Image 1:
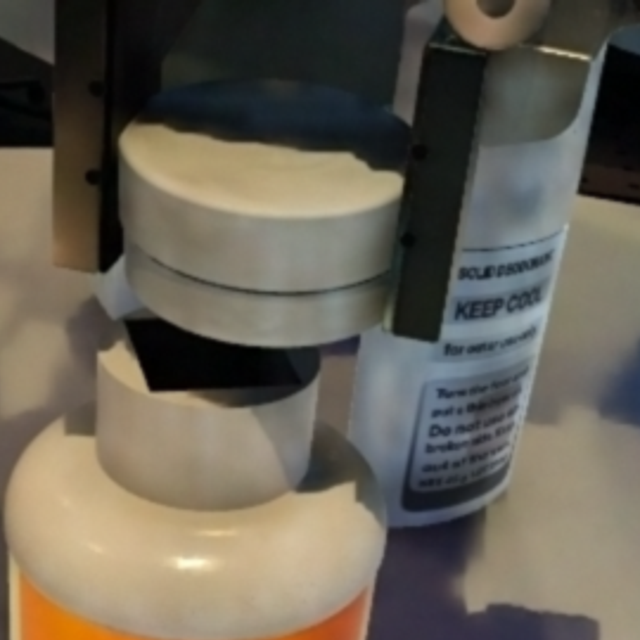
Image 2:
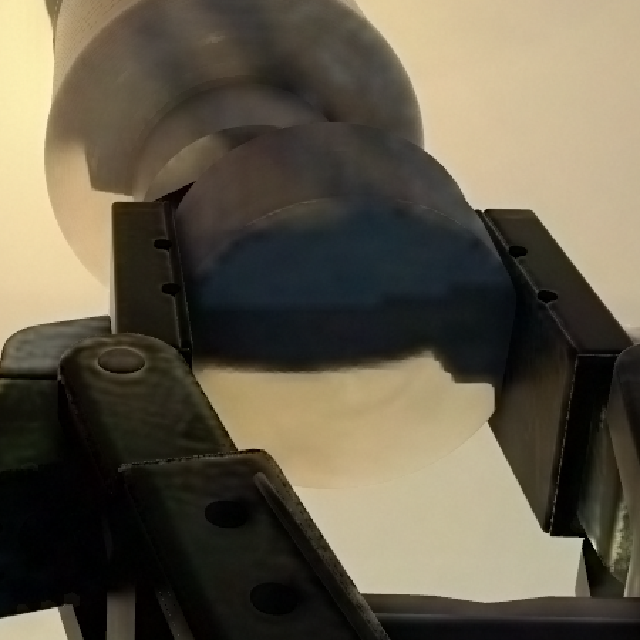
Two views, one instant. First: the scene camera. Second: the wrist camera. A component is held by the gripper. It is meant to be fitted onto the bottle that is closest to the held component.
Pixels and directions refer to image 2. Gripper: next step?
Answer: Swing the component's rear end 2.3° right and 5.5° toward the camera, pivoting on its leading end. Move the component 6.9 mm left. Then slide it straight on.

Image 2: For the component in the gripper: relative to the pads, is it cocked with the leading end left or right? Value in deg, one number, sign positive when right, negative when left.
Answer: 0.4

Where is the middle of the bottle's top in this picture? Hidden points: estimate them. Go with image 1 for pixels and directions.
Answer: [210, 351]

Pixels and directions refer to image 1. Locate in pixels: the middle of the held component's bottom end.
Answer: [267, 268]

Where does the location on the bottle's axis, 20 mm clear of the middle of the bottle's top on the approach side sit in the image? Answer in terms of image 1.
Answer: [220, 217]

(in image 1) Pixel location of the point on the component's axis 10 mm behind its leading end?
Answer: [271, 202]

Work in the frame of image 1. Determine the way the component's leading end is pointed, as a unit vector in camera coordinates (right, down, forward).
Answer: [-0.10, 0.78, 0.61]

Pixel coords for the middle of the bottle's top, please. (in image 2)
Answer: [253, 234]

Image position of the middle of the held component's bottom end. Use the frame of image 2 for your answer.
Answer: [318, 261]

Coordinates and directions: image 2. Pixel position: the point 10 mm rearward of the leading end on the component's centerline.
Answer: [331, 307]

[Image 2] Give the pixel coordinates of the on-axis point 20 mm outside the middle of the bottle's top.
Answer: [273, 306]

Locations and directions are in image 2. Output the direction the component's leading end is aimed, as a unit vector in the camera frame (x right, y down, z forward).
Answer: [0.01, -0.44, 0.90]

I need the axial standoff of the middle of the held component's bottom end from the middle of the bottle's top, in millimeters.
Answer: 12.9 mm

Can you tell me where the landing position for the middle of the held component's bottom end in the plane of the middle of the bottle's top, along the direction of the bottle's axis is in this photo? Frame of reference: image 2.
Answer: [303, 218]

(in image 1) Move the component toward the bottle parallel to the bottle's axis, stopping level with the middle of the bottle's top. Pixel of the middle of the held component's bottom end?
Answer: [259, 351]

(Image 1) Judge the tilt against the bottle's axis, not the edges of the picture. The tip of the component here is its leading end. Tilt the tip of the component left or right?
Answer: Left

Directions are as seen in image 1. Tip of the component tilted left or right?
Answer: Right
